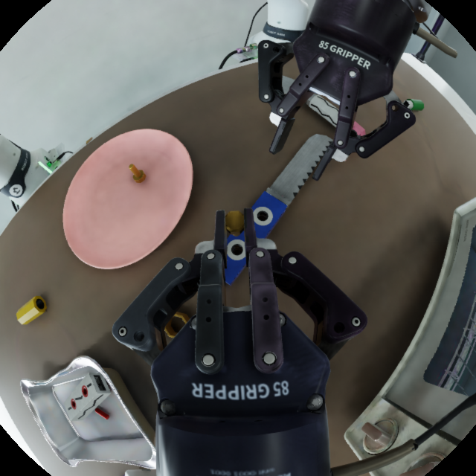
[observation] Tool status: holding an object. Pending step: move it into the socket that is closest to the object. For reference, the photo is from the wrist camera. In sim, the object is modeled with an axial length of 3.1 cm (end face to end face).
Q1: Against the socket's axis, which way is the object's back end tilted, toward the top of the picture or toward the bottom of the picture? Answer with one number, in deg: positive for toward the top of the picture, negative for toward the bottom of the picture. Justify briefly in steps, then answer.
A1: Leading end at (236, 232)
30 mm back along its center line: (234, 220)
If it were straight, that would be at (235, 220)
The difference has a component of 0.4 px toward the bottom of the picture
At about 1.31 px/mm, that's 0.4 / 1.31 = 0.3 mm
Its back end leans asin(0.3 / 30) = 1° that way, so its leading end points toward the top of the picture
=> -1

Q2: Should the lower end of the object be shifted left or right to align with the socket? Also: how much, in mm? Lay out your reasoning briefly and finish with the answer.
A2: Leading end at (236, 232), socket at (237, 249)
Gap along the axis ≈ 29.4 mm
Pushed straight in, it lands at (237, 240)
Its miss has a component of 0.5 px right
Scale that way ≈ 1.01 px/mm
Offset = 0.5 / 1.01 = 0.5 mm
=> Left, 0.5 mm

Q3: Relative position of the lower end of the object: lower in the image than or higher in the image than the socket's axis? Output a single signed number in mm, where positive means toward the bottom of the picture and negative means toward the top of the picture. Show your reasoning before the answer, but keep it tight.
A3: Leading end at (236, 232), socket at (237, 249)
Gap along the axis ≈ 29.4 mm
Pushed straight in, it lands at (237, 240)
Its miss has a component of 8.8 px toward the top of the picture
Scale that way ≈ 0.99 px/mm
Offset = 8.8 / 0.99 = 8.9 mm
=> -8.9

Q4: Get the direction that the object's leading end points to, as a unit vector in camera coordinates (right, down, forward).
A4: [0.04, 0.25, 0.97]

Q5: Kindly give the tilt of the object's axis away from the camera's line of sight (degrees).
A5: 16°

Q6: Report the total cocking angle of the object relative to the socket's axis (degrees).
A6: 1°
